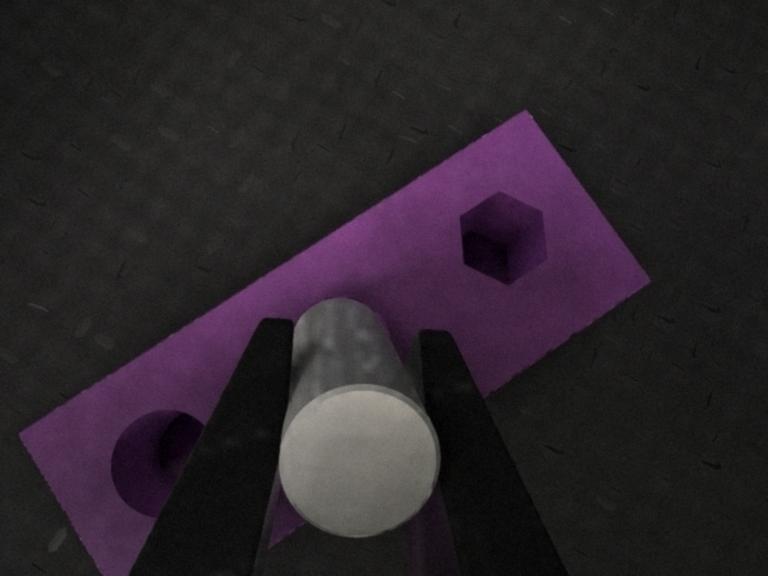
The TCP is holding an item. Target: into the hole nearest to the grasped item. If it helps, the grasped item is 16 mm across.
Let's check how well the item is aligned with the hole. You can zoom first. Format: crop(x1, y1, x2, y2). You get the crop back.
crop(160, 100, 570, 510)
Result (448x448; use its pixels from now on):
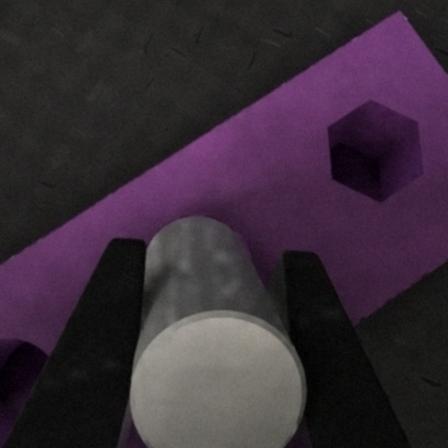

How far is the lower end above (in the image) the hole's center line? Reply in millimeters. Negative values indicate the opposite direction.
-0.1

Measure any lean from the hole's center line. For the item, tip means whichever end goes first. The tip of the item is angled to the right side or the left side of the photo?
It is angled to the left side.

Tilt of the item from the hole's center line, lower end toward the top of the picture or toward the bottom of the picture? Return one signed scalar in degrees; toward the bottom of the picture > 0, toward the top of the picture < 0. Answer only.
-18

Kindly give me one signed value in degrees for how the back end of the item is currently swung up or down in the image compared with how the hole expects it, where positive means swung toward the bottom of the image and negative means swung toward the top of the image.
+18°

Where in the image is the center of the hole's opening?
[197, 268]

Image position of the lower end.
[196, 267]

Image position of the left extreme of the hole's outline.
[141, 268]

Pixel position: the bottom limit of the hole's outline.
[196, 324]

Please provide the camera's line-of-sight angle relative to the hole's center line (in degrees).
5°

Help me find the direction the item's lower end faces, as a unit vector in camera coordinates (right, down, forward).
[-0.11, -0.16, 0.98]

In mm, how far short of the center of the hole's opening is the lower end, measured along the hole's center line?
Can't tell exactly when looking along the axis: roughly 0 to 14 mm. A side view would help.

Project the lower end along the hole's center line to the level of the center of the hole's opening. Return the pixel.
[196, 269]

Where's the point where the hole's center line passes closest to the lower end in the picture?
[196, 266]

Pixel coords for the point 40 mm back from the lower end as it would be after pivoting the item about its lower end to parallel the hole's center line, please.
[190, 235]
